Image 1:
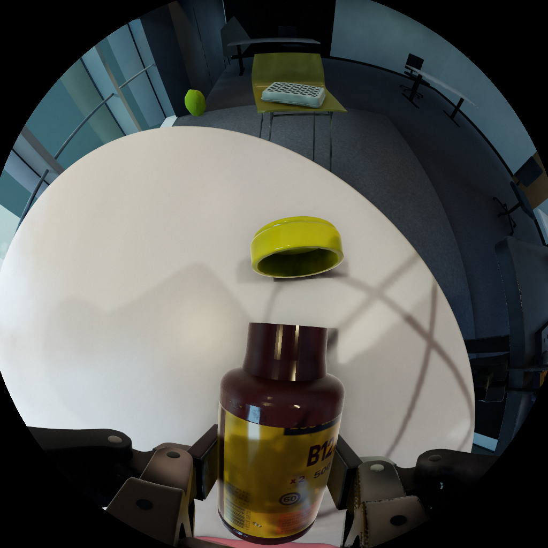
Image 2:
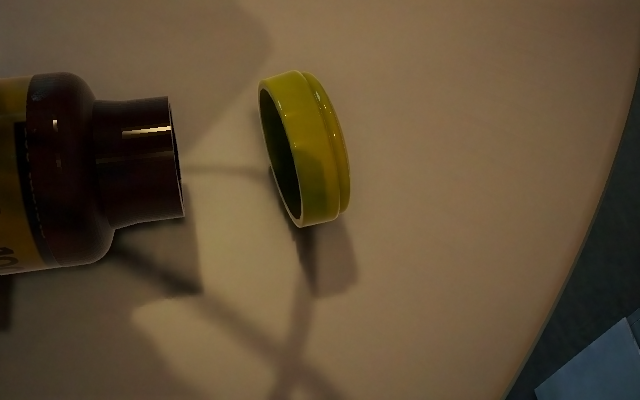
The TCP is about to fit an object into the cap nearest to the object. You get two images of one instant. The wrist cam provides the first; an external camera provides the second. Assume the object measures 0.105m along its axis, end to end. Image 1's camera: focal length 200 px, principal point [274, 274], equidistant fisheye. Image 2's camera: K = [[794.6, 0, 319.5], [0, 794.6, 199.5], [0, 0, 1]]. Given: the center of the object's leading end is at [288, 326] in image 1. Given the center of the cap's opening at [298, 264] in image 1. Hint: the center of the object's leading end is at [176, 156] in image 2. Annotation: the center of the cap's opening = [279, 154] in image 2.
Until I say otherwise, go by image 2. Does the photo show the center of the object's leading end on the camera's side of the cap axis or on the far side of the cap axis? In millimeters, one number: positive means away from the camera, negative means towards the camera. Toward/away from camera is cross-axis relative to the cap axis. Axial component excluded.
+2.2
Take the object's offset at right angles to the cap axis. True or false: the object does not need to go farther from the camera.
True
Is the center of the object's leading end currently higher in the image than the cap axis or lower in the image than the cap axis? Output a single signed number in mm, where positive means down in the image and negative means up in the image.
-6.5
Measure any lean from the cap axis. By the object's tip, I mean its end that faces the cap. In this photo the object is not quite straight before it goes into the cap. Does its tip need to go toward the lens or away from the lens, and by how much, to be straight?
Away from the lens, 4°
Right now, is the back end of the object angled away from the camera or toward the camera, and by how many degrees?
Away from the camera, 4 degrees
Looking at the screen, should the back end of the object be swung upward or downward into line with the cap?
downward
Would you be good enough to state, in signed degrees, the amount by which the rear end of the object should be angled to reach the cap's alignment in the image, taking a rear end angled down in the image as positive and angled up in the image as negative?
+8°
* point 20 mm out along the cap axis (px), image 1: [303, 311]
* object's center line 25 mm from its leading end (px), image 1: [282, 387]
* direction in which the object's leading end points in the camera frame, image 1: [0.09, -0.95, 0.29]
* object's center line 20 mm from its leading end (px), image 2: [97, 165]
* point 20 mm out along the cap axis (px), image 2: [205, 174]
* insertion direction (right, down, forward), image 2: [0.94, -0.27, 0.20]
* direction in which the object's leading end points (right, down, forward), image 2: [0.98, -0.13, 0.13]
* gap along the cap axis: 25.6 mm
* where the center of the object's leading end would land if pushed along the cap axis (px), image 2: [271, 131]
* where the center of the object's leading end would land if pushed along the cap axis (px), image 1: [282, 265]
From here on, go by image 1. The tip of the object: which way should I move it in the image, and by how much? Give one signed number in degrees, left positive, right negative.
9°
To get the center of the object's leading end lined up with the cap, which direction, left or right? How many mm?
6.6 mm right
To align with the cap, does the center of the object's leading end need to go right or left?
right
